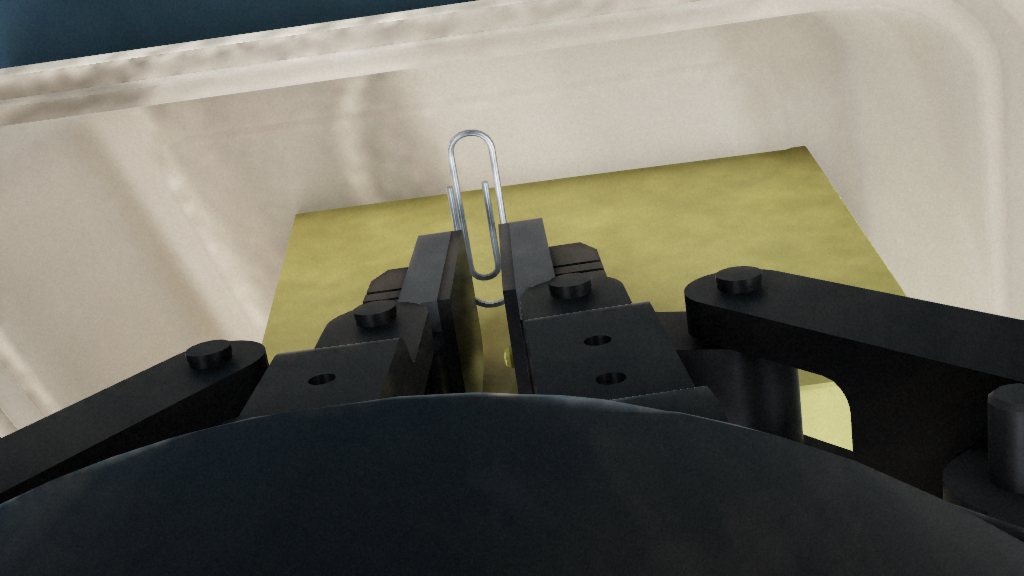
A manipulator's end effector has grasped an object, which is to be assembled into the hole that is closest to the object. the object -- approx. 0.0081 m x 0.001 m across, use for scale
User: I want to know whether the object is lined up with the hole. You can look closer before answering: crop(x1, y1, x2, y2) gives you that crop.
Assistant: crop(340, 140, 620, 420)
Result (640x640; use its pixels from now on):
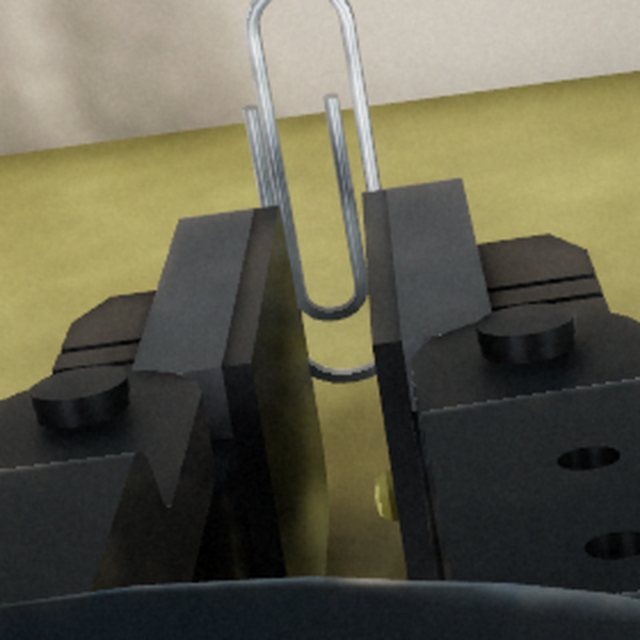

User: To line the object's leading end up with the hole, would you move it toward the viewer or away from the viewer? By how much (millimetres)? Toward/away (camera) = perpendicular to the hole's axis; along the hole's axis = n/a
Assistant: 2.3 mm toward

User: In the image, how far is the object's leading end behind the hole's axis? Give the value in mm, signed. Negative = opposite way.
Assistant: 2.3

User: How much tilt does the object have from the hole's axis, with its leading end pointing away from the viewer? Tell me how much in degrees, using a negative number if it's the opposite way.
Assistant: 0.7
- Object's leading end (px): (352, 381)
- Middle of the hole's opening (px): (471, 484)
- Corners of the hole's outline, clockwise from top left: (372, 471), (563, 446), (573, 497), (376, 523)
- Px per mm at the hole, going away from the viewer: 8.1
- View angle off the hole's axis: 56.1 deg
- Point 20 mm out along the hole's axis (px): (437, 231)
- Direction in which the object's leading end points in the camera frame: [0.13, 0.85, 0.52]
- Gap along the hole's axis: 8.2 mm
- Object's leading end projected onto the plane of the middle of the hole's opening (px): (367, 480)
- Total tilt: 0.8 deg
